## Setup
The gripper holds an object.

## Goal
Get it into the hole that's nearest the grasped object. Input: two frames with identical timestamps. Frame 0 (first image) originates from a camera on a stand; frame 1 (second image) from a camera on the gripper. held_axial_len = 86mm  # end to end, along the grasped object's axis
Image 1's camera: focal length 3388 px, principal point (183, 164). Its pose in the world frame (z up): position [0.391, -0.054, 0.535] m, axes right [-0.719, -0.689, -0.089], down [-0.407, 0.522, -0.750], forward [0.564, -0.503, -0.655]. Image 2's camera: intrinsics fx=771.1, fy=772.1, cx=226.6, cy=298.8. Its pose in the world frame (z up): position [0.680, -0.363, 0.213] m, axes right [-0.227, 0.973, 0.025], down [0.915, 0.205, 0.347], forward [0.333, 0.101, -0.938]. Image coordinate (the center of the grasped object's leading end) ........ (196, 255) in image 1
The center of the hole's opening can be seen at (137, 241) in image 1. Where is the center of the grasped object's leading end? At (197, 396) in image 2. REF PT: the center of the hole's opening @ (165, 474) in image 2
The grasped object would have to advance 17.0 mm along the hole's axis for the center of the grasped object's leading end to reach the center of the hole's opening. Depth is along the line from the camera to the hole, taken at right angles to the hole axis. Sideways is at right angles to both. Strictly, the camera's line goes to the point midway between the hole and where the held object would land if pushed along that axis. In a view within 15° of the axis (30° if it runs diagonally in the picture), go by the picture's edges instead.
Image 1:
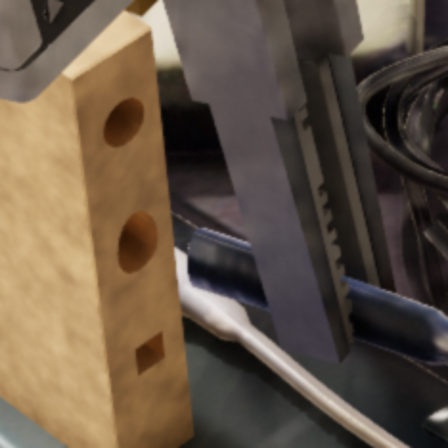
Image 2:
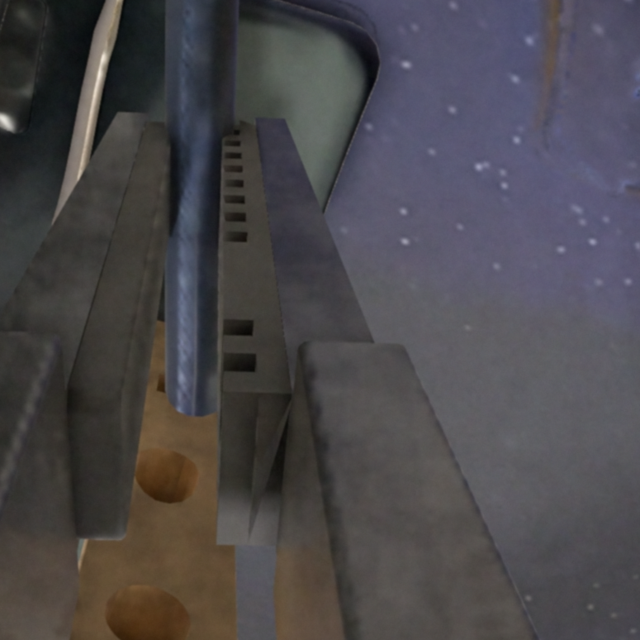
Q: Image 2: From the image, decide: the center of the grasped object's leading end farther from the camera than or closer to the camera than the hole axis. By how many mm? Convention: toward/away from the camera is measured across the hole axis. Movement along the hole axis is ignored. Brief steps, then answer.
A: Image 2: leading end at (197, 396), hole at (165, 474)
Image 1: leading end at (196, 255), hole at (137, 241)
Let g be the gap along the axis, d the offset away from image 2's camera, and s the offset to the right in image 2
s ≈ 1.0 mm
In image 2 it looks 10.6 mm out along the axis: 0.84 g + 0.54 d = 10.6
In image 1 it looks -3.8 mm across the axis (down is positive): 0.65 d + 0.76 s = -3.8
Solving: g = 17.1 mm, d = -7.0 mm
Answer: 7.0 mm closer
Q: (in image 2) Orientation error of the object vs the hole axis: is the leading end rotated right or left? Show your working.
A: Leading end at (197, 396)
30 mm back along its center line: (201, 168)
If it were straight, that would be at (264, 176)
The difference has a component of 62.6 px left
At about 8.56 px/mm, that's 62.6 / 8.56 = 7.3 mm
Its back end leans asin(7.3 / 30) = 14° that way, so its leading end points right
Answer: right
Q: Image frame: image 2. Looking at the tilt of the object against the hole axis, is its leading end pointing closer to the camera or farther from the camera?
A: farther
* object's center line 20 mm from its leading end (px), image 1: (291, 287)
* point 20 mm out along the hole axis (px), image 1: (212, 290)
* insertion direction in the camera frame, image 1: [-0.68, -0.43, 0.59]
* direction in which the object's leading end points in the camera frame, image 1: [-0.84, -0.27, 0.47]
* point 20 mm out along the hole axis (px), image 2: (202, 353)
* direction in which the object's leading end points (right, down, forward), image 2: [-0.03, 0.93, 0.37]
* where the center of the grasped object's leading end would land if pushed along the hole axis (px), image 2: (164, 503)
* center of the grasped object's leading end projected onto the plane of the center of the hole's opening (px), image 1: (132, 213)
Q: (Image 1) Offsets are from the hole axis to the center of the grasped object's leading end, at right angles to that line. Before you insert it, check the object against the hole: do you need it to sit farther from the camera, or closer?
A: Farther
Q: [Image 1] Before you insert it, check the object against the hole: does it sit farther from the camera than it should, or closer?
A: Closer
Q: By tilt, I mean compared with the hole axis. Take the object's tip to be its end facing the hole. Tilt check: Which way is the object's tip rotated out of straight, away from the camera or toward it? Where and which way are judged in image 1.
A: The tip is rotated 7° toward the camera.
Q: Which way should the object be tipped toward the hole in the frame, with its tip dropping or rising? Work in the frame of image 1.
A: rising
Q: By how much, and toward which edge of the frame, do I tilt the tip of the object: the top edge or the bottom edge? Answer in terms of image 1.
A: 13° toward the top edge
